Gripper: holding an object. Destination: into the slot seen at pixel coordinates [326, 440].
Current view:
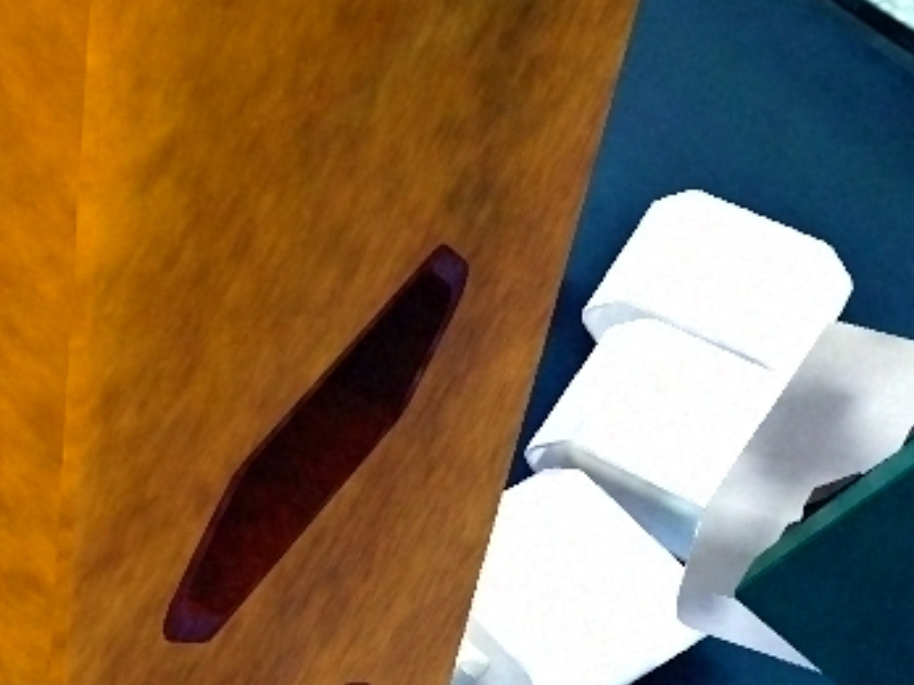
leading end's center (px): (765, 469)
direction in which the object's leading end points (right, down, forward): [-0.83, -0.27, 0.48]
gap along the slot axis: 28.5 mm
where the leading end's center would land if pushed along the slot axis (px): (455, 311)

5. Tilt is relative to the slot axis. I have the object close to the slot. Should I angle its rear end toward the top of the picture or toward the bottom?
Bottom

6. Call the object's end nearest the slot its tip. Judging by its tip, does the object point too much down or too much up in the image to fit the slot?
down

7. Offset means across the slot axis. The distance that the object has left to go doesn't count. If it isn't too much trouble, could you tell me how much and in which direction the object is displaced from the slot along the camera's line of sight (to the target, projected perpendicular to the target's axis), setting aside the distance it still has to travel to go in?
16.8 mm away from the camera

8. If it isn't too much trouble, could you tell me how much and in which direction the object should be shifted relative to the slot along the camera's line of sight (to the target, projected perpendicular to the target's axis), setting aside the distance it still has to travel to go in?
16.8 mm toward the camera

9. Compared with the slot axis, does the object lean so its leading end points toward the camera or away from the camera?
away

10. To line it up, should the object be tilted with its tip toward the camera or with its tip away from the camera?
Tilt it 10° with its tip toward the camera.
